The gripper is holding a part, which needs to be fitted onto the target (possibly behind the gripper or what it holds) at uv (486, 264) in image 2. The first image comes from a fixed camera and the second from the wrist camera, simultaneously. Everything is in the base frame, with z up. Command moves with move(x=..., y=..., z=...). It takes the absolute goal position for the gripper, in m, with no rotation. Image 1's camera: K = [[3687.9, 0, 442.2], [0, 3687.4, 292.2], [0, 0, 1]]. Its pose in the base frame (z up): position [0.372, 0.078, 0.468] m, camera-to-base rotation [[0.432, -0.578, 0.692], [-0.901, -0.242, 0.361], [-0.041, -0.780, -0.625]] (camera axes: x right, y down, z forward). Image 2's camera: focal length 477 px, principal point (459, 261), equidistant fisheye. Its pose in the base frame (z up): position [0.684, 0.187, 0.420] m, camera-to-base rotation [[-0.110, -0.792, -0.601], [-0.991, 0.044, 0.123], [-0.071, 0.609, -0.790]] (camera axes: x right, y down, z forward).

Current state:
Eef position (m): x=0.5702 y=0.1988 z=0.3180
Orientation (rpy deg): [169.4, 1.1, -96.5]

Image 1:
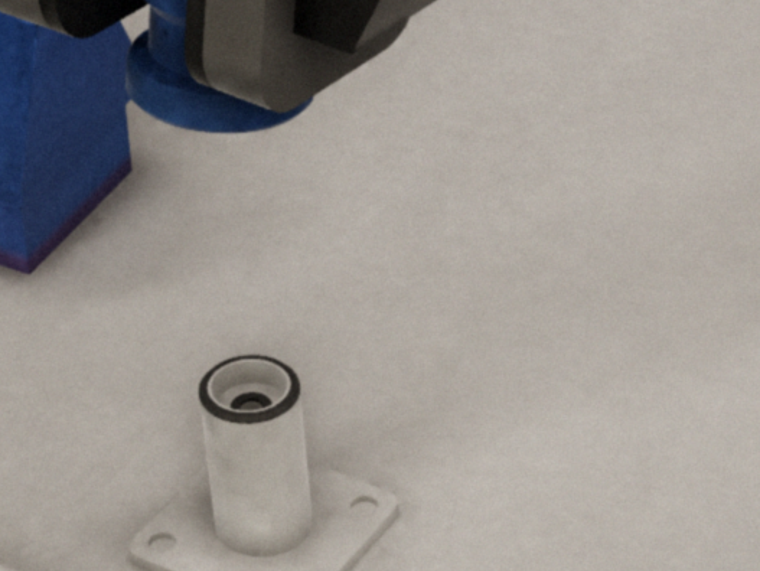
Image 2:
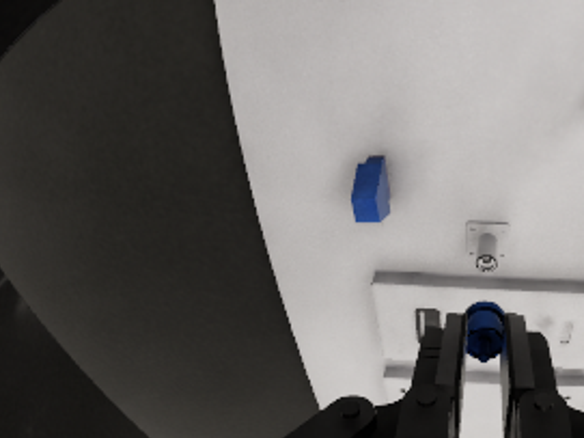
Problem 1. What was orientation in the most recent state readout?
[169.4, 1.1, -96.5]
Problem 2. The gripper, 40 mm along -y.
move(x=0.5702, y=0.1588, z=0.3180)
